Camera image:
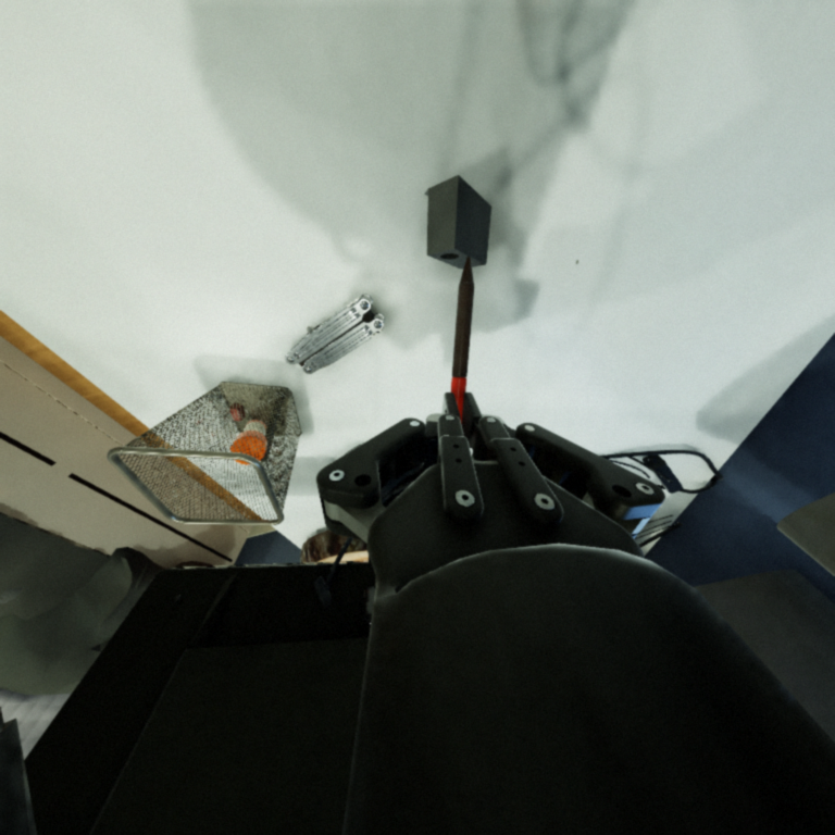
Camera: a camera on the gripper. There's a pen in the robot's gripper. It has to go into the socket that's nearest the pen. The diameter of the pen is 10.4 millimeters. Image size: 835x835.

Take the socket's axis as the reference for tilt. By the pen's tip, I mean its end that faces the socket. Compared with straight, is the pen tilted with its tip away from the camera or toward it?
It's tilted with its tip away from the camera.
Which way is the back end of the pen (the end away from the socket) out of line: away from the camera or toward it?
Toward it
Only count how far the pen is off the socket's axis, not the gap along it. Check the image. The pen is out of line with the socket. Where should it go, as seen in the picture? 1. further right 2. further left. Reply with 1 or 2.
2
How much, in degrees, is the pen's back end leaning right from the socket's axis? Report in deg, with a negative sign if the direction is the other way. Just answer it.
-1
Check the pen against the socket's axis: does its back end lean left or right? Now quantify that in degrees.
1° left
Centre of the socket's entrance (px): [449, 256]
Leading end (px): [468, 257]
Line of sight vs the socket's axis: 75°
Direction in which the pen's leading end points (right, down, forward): [0.05, -0.98, -0.18]
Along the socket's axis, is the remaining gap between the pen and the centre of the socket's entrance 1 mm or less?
Yes
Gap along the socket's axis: 1 mm
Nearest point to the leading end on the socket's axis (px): [449, 258]
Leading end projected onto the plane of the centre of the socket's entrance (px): [468, 256]
